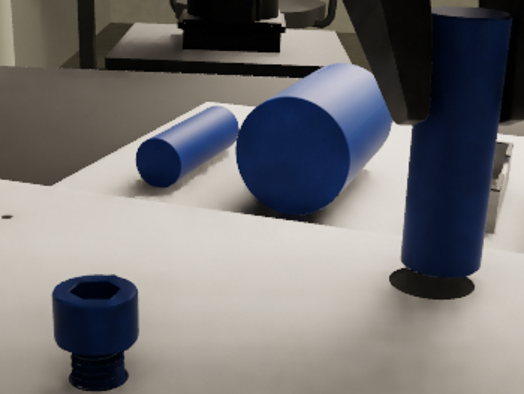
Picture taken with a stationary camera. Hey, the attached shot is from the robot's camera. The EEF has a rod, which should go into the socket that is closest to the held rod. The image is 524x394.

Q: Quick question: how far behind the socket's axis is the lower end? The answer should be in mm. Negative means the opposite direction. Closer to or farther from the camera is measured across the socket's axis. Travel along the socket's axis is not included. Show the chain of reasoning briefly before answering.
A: Lower end at (440, 263), socket at (431, 281)
Gap along the axis ≈ 2.7 mm
Pushed straight in, it lands at (438, 276)
Its miss has a component of 6.4 px away from the viewer
Scale that way ≈ 1.88 px/mm
Offset = 6.4 / 1.88 = 3.4 mm
Answer: 3.4
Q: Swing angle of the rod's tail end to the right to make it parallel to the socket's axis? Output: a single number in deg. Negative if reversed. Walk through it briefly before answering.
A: Lower end at (440, 263)
30 mm back along its center line: (455, 116)
If it were straight, that would be at (457, 116)
The difference has a component of 2.0 px to the left
At about 5.37 px/mm, that's 2.0 / 5.37 = 0.4 mm
Its tail end leans asin(0.4 / 30) = 1° that way, so its lower end points to the right
Answer: 1
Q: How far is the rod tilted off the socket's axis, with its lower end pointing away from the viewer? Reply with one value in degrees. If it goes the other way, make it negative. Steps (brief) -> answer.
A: If it were straight, the rod would be seen about 69° from end-on
It's seen about 68° from end-on
Its tail end leans 69 - 68 = 1° toward the viewer, so its lower end points away from the viewer
Answer: 1
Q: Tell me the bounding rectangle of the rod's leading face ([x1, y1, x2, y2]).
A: [400, 249, 480, 279]
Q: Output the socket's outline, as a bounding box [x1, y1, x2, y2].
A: [389, 265, 473, 299]
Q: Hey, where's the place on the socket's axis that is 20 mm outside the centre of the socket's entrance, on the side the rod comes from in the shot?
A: (442, 185)
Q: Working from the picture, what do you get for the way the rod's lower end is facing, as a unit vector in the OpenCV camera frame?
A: [-0.03, 0.92, 0.40]
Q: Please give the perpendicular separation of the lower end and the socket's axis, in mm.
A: 3.6
